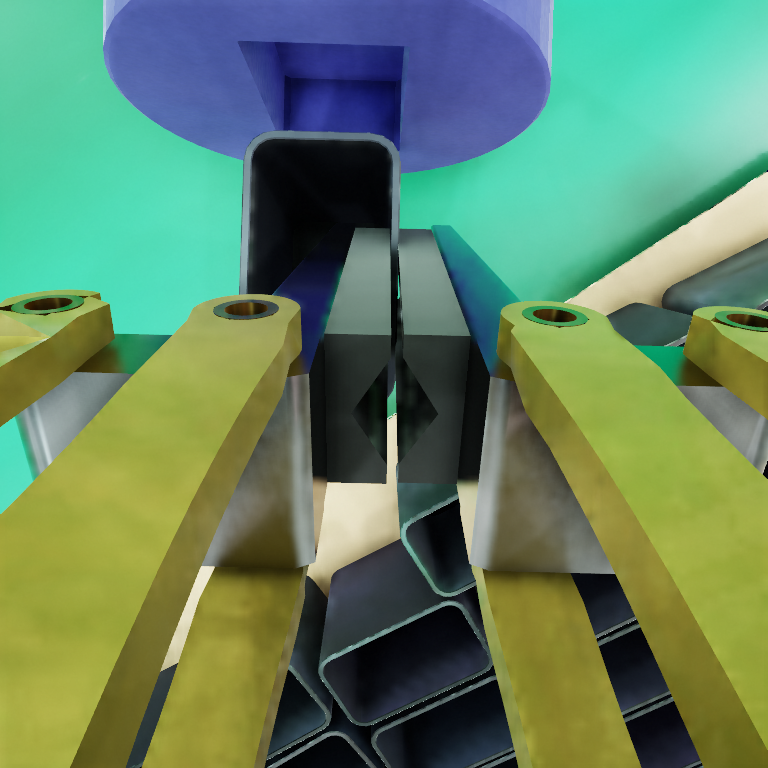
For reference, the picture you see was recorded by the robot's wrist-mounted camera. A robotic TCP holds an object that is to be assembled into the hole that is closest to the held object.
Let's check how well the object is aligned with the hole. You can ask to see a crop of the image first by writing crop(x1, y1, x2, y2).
crop(120, 0, 470, 350)
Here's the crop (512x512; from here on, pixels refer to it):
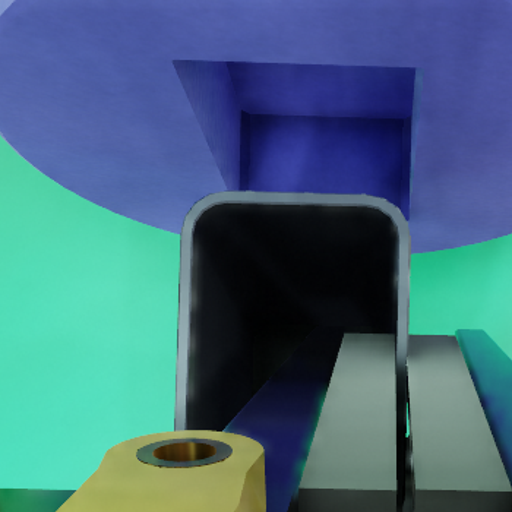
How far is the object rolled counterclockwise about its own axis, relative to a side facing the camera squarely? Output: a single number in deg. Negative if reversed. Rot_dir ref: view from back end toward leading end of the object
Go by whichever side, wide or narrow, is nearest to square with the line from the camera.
+5
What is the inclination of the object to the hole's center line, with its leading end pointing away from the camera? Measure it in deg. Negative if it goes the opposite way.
+4
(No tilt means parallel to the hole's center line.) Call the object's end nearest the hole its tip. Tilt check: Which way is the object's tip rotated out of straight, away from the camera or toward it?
The tip is rotated 4° away from the camera.
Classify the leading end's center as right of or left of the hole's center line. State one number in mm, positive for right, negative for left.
+0.3
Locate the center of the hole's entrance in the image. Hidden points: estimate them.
[313, 158]
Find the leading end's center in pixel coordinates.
[313, 266]
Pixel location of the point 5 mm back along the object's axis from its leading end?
[312, 297]
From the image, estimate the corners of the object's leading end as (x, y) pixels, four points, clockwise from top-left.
[197, 188], [395, 193], [391, 320], [256, 316]
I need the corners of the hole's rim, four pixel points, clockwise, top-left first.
[170, 59], [424, 67], [408, 223], [239, 218]
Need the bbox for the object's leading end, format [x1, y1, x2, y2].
[197, 188, 395, 320]
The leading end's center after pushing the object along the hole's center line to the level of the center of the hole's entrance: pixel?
[315, 159]
